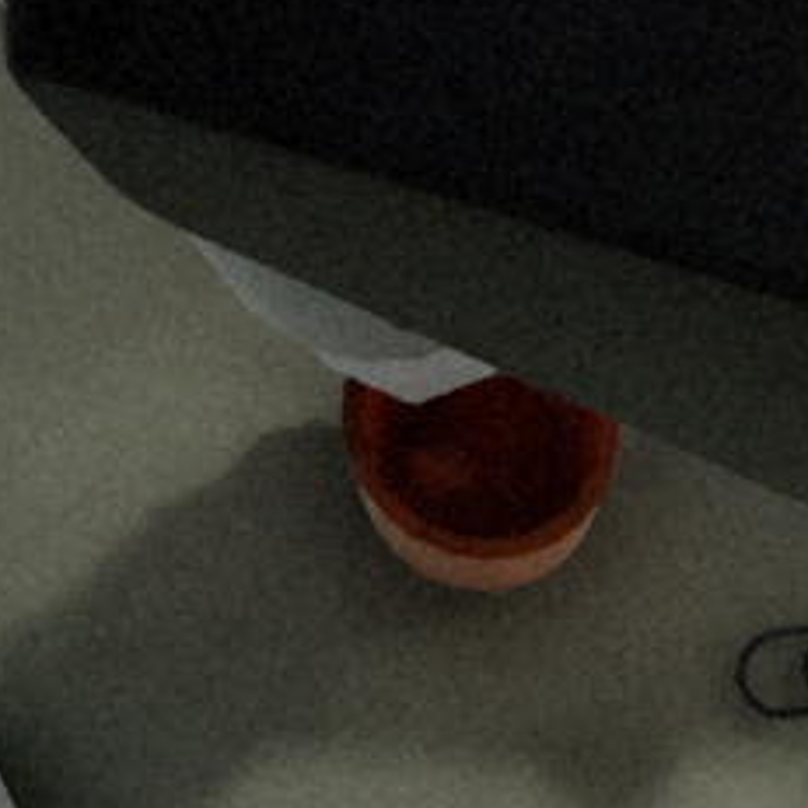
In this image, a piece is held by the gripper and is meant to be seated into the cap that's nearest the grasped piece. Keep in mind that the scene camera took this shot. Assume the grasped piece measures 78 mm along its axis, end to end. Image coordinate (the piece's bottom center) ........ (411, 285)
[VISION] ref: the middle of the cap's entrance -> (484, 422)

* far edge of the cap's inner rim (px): (480, 303)
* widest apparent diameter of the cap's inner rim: 245 px
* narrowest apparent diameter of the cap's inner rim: 226 px
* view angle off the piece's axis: 20°
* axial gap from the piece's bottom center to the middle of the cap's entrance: 5.8 mm
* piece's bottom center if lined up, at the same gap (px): (485, 401)
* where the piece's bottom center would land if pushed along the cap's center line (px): (414, 314)
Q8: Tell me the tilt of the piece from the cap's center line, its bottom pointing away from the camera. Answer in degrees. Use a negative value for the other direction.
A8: 2
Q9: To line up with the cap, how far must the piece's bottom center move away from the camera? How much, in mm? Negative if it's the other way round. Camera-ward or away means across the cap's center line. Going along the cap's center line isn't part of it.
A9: -8.1
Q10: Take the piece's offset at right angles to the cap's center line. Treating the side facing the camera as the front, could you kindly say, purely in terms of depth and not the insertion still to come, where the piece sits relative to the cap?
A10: Behind it
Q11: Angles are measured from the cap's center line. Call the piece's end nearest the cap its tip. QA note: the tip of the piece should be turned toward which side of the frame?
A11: Left
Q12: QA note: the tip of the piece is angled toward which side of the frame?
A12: Right
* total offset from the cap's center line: 9.5 mm
